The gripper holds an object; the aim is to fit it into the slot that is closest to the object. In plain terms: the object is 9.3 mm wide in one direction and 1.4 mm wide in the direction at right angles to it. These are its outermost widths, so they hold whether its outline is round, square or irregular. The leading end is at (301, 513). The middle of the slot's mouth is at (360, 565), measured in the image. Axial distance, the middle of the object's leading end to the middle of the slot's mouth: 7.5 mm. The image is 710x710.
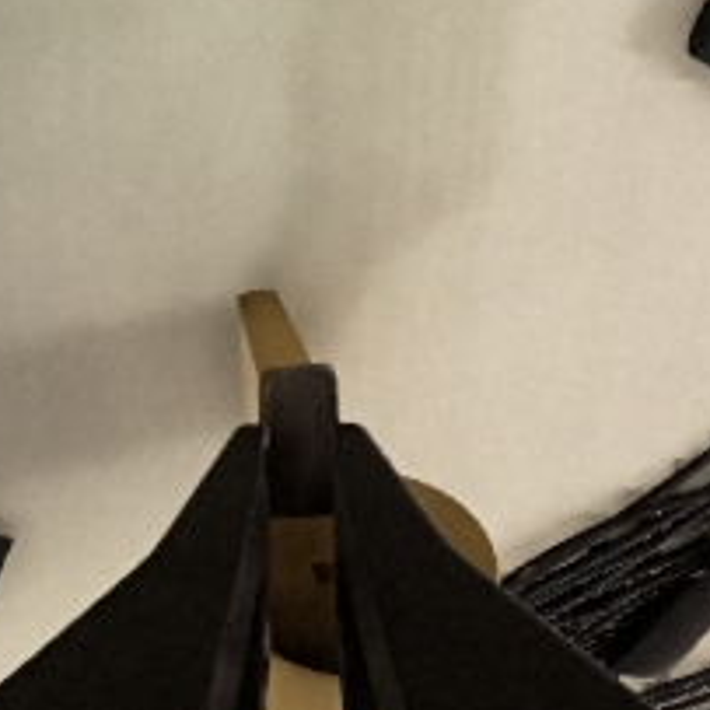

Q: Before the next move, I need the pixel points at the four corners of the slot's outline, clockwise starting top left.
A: (311, 564), (400, 545), (409, 565), (318, 585)
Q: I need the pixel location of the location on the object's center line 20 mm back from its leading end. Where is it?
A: (295, 369)
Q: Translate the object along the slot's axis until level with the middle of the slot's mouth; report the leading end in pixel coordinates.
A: (302, 554)
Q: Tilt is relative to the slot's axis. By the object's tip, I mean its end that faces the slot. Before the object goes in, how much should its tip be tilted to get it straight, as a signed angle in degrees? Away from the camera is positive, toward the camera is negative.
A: +7°
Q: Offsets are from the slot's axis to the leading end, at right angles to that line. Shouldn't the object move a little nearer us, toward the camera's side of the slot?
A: Yes
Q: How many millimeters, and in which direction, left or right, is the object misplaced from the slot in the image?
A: 7.0 mm, left
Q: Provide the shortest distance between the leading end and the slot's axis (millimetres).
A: 7.2 mm
